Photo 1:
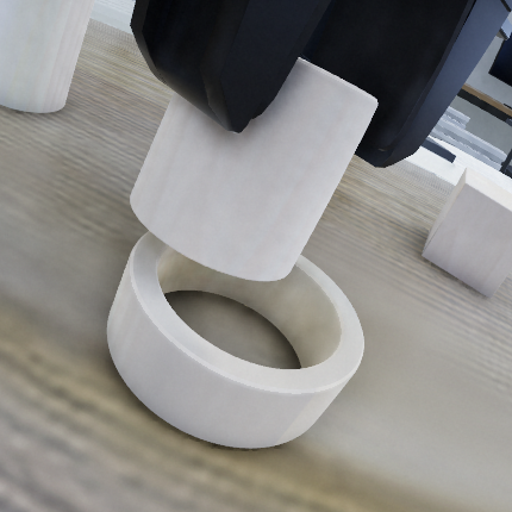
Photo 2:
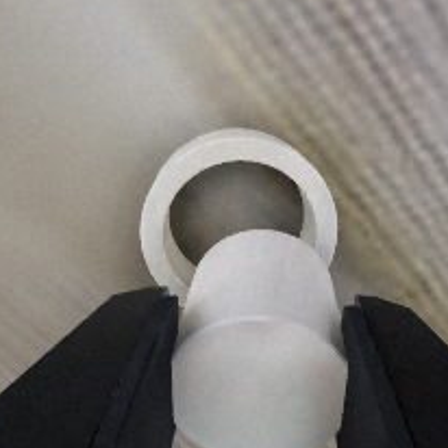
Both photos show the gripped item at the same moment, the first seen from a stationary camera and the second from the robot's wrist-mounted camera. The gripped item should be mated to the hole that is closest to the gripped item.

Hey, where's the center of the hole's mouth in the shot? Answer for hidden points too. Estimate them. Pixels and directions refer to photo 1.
x=254, y=291
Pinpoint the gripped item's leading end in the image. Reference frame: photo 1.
x=212, y=229
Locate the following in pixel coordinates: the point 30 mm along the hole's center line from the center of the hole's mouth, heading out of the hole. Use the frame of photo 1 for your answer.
x=338, y=127
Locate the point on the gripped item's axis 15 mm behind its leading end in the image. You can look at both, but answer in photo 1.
x=251, y=149
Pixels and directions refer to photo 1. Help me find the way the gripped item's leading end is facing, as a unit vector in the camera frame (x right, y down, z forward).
[-0.40, 0.87, 0.28]
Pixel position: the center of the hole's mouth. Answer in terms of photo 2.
x=241, y=238
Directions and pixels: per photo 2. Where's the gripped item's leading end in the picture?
x=262, y=292
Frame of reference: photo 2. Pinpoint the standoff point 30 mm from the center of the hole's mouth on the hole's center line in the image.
x=254, y=305
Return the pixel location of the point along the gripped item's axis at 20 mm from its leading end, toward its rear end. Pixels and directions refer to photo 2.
x=259, y=352
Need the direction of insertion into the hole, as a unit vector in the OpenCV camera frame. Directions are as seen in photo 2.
[-0.10, -0.38, 0.92]
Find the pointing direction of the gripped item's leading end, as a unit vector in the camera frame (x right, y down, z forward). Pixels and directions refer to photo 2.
[0.03, -0.45, 0.89]
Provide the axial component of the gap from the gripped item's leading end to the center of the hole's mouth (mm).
4.8 mm
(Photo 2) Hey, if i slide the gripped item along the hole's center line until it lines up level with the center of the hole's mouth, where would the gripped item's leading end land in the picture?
x=259, y=283
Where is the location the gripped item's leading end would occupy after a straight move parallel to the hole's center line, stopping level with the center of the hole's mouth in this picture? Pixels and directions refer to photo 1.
x=202, y=252
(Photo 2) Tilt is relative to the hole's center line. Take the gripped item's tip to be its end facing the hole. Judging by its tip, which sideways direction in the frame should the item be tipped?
Left
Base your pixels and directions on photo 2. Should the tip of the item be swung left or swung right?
It should be swung left.
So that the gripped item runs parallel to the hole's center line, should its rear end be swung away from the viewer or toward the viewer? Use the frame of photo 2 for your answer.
Toward
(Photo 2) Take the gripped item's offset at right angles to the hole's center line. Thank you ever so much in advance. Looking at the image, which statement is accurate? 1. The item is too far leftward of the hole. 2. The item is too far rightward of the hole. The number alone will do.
2
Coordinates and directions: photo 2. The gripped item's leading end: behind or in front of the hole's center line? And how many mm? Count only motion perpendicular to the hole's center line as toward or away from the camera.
Behind, 11.2 mm
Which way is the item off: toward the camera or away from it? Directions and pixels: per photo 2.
Away from the camera, 11.2 mm.
